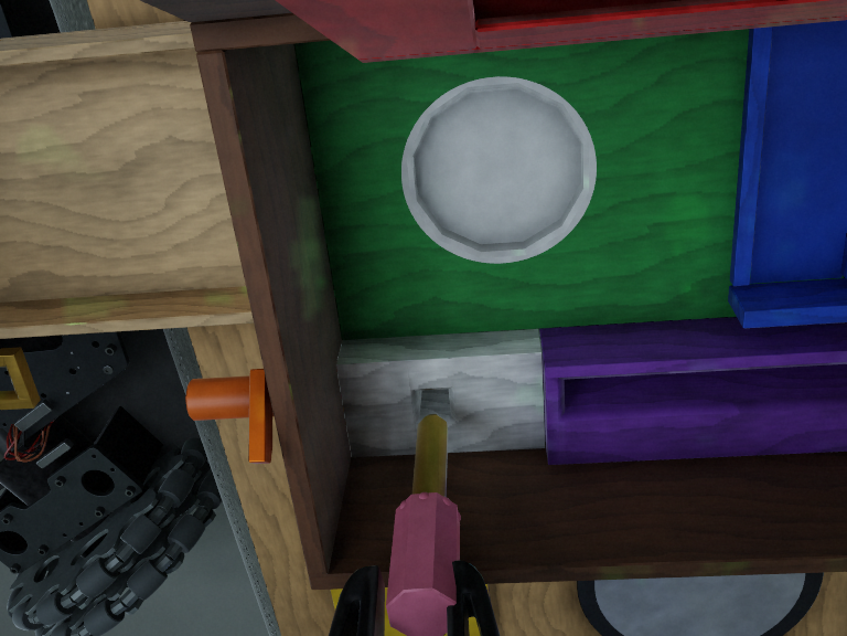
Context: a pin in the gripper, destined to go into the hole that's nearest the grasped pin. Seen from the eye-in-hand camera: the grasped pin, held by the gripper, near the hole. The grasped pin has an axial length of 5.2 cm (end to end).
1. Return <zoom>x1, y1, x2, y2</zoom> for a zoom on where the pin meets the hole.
<zoom>320, 330, 500, 510</zoom>
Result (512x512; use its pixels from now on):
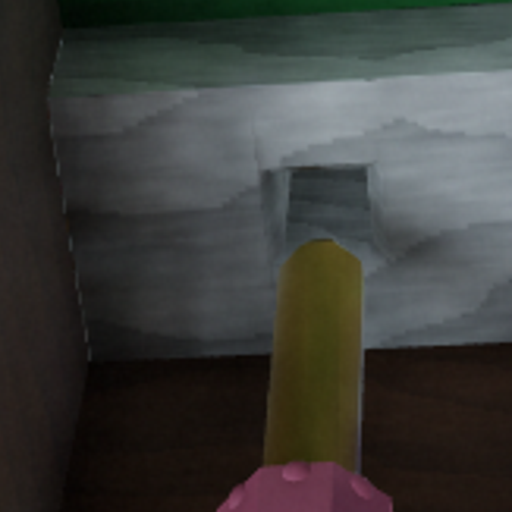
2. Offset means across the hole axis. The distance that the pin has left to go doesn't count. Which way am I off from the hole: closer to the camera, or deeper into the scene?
Closer to the camera.
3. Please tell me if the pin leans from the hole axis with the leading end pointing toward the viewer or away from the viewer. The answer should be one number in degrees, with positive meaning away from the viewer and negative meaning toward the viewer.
-1
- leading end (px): [323, 254]
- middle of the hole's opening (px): [324, 216]
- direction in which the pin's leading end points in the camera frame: [0.04, -0.49, 0.87]
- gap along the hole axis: 8.3 mm
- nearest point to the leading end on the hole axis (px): [319, 280]
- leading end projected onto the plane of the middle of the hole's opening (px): [327, 191]
